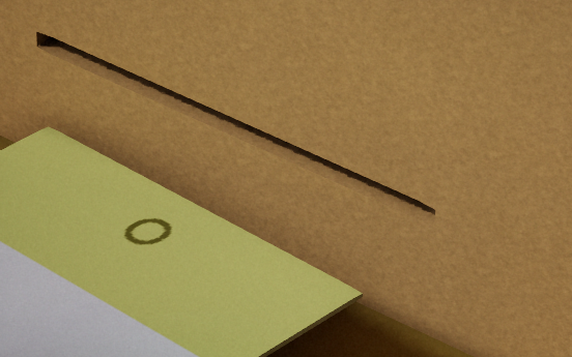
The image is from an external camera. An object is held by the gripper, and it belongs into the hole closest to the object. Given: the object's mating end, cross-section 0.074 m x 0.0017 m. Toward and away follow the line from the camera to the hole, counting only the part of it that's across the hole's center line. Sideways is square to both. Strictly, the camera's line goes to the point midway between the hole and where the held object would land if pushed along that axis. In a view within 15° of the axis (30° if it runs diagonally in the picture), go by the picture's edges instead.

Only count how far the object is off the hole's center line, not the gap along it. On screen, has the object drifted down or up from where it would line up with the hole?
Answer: Down
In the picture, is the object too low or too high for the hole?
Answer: It's too low in the picture.
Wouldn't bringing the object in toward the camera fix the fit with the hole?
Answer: Yes
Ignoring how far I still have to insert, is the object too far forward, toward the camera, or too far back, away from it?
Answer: It's too far back.
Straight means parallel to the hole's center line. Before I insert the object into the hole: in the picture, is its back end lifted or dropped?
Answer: Lifted
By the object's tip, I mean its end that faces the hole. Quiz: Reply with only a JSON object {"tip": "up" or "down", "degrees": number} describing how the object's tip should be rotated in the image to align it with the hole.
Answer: {"tip": "up", "degrees": 8.3}
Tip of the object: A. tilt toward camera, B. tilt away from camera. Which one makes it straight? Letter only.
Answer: B
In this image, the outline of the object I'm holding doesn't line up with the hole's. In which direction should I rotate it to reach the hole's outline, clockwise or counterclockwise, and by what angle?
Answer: Clockwise, 9.4°.
